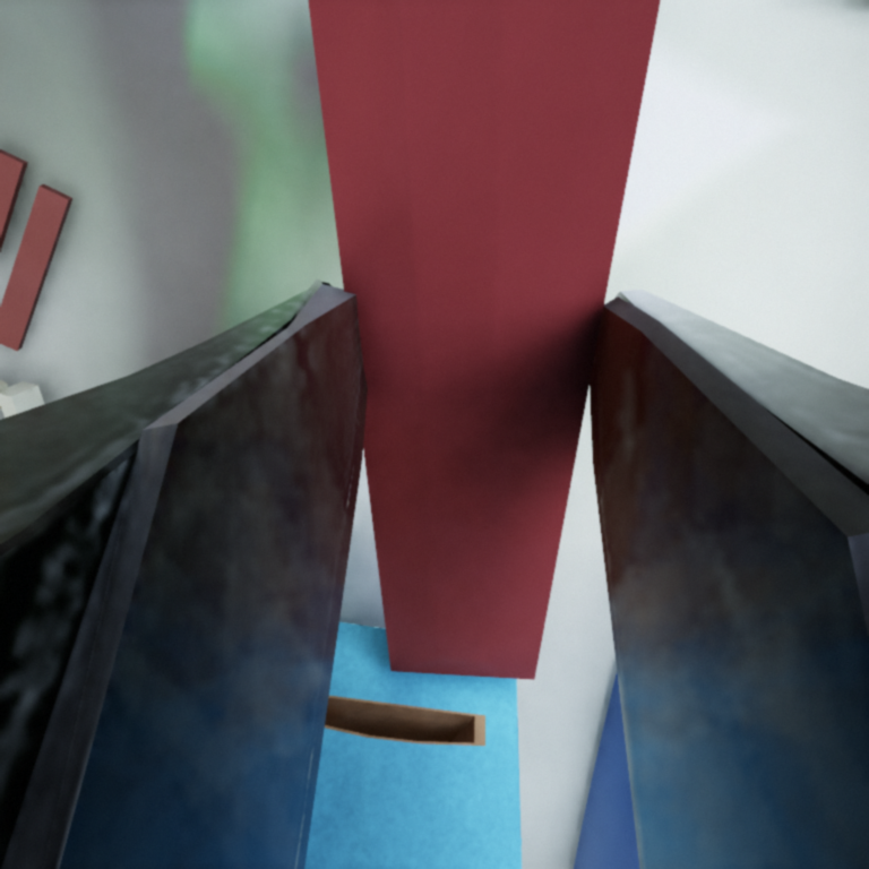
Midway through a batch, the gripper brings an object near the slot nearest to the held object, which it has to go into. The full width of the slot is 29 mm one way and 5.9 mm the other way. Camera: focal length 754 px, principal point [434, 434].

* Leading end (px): [462, 666]
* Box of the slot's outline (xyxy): [321, 697, 474, 742]
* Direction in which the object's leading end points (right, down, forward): [0.02, 0.70, 0.72]
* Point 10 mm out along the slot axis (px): [412, 705]
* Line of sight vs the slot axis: 21°
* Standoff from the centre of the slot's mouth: 6 mm
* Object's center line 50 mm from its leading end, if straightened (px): [559, 537]
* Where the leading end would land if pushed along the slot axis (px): [454, 676]

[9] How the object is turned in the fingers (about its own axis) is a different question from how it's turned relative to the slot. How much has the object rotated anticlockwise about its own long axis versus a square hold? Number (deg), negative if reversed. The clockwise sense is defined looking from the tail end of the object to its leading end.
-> -2

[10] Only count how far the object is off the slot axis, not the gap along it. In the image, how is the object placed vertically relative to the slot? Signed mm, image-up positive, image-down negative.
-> +10 mm

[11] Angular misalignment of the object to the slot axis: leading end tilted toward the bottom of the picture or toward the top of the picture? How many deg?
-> Down, 6°

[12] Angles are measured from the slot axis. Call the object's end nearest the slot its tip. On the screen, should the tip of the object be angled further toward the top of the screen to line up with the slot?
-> Yes

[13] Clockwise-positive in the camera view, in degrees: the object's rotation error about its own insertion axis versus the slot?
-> 2°

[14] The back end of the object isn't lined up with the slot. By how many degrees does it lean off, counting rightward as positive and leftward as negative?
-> -15°

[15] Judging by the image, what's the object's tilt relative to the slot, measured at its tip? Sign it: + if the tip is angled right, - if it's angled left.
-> 15°
